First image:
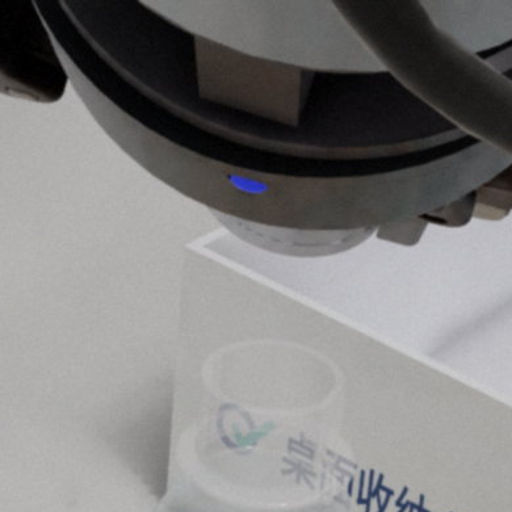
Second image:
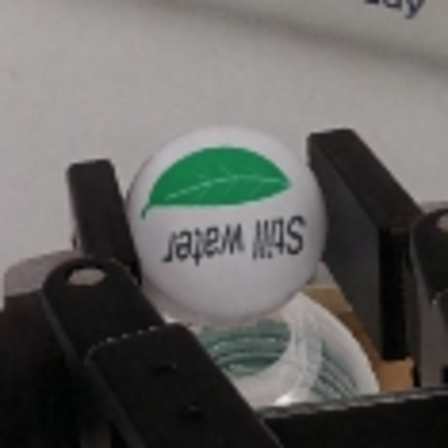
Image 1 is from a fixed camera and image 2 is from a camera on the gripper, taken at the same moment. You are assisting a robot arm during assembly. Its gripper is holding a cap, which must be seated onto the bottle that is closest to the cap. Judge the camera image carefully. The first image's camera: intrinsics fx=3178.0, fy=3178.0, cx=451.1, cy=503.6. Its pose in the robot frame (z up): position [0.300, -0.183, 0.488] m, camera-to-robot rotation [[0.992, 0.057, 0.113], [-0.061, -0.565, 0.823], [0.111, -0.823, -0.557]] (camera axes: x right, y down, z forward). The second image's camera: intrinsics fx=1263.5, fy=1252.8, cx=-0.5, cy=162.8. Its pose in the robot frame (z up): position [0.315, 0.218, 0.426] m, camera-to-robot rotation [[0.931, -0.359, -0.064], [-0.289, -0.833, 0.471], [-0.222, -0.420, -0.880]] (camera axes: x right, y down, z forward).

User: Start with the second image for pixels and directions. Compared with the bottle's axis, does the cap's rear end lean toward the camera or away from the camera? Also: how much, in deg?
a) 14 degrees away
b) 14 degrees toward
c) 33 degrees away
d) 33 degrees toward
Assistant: b
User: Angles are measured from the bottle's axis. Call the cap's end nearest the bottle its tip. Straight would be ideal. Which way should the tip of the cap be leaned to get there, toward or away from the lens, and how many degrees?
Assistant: Toward the lens, 14°
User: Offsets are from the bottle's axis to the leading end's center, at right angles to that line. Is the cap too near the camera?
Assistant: No
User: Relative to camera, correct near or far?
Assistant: Near
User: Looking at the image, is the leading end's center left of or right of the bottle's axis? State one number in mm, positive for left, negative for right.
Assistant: 0.3
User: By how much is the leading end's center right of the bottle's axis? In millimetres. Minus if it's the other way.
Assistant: -0.3
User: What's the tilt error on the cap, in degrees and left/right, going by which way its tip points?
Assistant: 8° left
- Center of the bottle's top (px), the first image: (273, 375)
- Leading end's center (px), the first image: (292, 189)
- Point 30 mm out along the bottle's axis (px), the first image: (287, 227)
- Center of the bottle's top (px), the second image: (234, 322)
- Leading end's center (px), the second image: (215, 234)
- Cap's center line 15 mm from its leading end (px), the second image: (225, 219)
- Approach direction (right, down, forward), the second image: [0.22, 0.42, 0.88]
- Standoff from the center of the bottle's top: 35.0 mm
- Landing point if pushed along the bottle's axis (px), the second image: (228, 301)
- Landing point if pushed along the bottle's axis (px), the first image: (275, 362)
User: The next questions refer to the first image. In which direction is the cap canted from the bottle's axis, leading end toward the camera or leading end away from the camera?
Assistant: Away
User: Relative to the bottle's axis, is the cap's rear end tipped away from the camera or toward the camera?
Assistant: Toward
